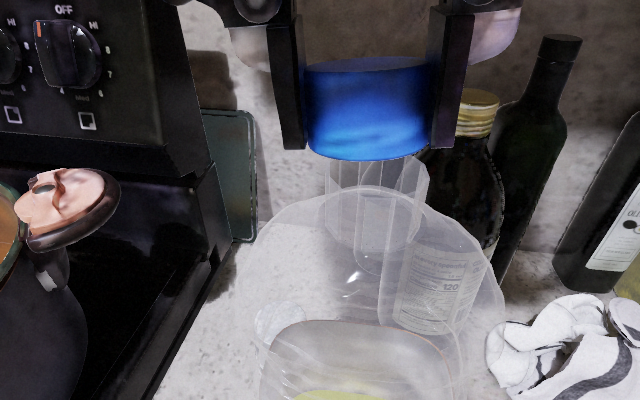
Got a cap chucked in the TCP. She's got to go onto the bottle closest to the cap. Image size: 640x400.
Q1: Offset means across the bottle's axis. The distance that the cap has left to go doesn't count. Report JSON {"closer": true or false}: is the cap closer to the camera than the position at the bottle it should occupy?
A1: {"closer": false}
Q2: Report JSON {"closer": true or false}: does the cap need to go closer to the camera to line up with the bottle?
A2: {"closer": true}
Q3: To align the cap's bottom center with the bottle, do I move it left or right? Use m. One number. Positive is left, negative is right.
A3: -0.004
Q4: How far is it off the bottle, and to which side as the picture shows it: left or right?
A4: 4 mm to the left
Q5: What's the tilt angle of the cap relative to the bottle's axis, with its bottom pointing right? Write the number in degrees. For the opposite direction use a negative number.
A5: 5
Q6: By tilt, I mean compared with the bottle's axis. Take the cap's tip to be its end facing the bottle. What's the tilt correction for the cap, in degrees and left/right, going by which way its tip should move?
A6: 5° left
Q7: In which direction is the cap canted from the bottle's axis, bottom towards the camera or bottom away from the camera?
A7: towards
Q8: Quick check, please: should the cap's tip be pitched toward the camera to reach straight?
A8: No
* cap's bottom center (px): (367,142)
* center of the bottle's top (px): (376,170)
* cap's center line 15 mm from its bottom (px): (366,98)
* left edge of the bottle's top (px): (324,165)
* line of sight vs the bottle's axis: 59°
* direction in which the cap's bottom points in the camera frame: [0.07, 0.89, 0.45]
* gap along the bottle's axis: 0.007 m
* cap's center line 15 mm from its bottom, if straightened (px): (370,100)
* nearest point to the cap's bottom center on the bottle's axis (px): (378,151)
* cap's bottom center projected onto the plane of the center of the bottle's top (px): (365,159)
